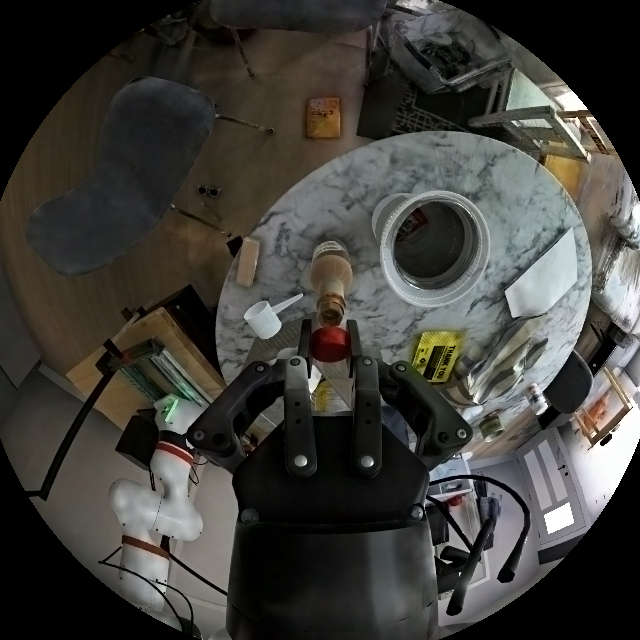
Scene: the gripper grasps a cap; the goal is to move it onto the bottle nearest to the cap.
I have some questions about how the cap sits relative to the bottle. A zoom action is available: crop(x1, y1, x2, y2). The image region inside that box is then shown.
crop(280, 280, 380, 380)
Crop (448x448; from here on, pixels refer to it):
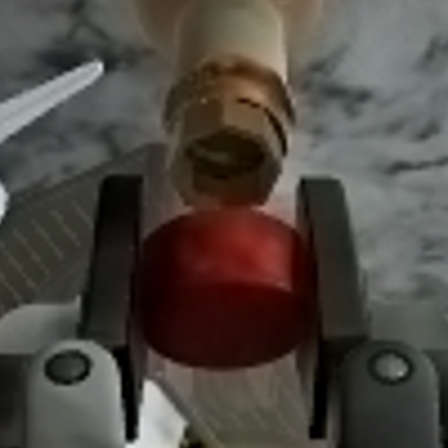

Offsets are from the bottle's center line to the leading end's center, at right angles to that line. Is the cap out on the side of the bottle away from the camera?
No

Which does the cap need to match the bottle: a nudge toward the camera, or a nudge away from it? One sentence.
It needs a nudge away from the camera.

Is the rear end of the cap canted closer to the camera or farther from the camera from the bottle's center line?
farther

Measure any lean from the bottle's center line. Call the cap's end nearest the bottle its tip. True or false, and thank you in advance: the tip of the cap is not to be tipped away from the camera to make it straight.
False
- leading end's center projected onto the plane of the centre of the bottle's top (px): (223, 129)
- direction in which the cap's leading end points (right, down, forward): [0.04, -0.75, 0.66]
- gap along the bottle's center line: 36.4 mm
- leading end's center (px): (221, 258)
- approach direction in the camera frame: [0.04, -0.58, 0.82]
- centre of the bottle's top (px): (223, 172)
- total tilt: 13 degrees
